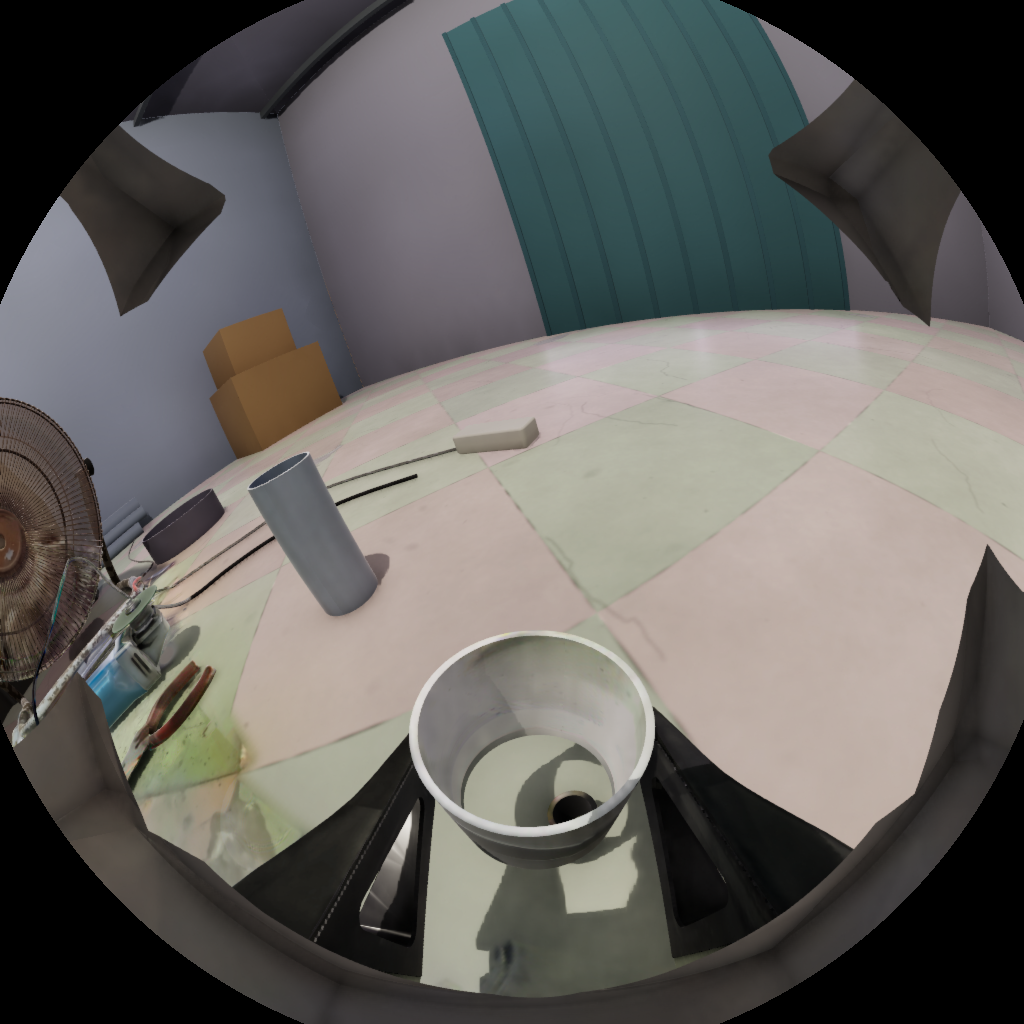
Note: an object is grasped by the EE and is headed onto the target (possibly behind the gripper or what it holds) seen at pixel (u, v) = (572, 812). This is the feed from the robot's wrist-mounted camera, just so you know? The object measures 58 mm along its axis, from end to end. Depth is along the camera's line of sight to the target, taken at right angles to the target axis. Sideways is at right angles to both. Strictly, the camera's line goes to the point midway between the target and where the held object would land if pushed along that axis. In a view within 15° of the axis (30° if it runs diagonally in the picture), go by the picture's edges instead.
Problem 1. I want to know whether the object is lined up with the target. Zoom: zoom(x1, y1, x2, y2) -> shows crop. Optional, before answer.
zoom(410, 650, 670, 910)
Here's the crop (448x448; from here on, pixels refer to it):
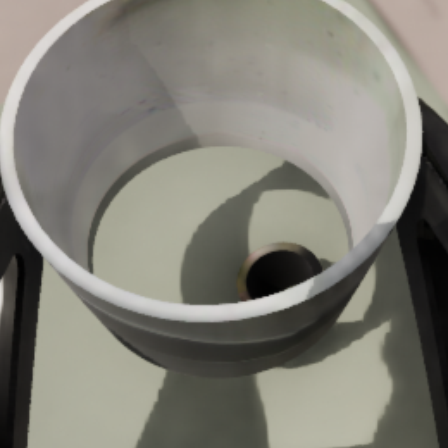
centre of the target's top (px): (279, 279)
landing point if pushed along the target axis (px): (234, 267)
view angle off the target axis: 16°
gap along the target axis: 13 mm
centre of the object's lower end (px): (220, 251)
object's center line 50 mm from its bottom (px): (210, 145)
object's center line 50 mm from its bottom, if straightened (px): (137, 153)
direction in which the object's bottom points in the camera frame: [0.08, 0.87, 0.49]

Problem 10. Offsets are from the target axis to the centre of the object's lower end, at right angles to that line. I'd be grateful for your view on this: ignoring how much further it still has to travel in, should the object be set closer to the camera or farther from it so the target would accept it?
closer

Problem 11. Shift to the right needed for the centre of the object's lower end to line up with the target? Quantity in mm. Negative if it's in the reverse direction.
6

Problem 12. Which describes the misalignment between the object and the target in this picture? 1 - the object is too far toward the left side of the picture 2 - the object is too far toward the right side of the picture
1

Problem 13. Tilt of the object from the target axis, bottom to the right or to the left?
left
